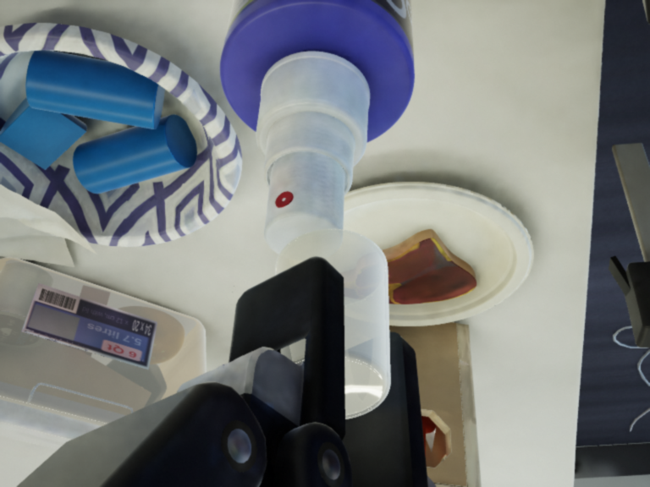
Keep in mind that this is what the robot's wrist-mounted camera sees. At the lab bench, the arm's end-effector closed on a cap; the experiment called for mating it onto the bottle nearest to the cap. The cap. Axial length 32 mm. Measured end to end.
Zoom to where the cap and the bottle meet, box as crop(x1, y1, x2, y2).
crop(220, 120, 440, 340)
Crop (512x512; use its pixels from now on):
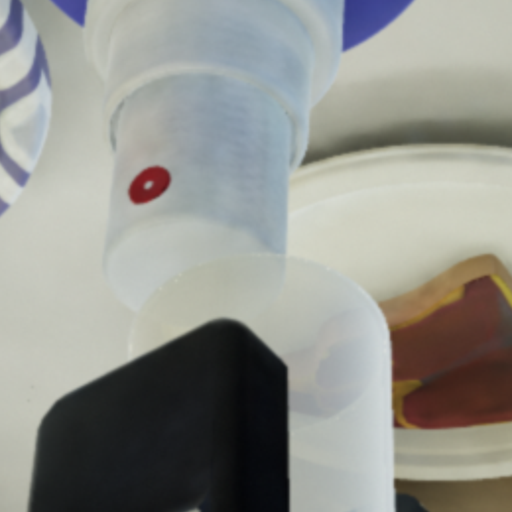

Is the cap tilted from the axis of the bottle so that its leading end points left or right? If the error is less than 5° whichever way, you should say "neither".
neither

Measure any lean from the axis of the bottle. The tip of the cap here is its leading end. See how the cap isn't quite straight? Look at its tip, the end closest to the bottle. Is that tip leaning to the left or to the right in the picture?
Left

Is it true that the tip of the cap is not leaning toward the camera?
Yes

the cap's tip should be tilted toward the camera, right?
yes

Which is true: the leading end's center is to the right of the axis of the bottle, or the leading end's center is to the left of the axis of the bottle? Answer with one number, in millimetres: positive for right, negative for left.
+6.7

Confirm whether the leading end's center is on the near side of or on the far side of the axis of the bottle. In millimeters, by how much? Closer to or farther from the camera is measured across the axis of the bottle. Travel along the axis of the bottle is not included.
far side, 3.9 mm

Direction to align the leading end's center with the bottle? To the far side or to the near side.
near side
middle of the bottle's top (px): (193, 277)
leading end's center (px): (259, 349)
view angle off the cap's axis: 44.8°
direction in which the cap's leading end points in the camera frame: [0.00, -0.68, 0.74]
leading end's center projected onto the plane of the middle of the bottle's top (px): (261, 308)
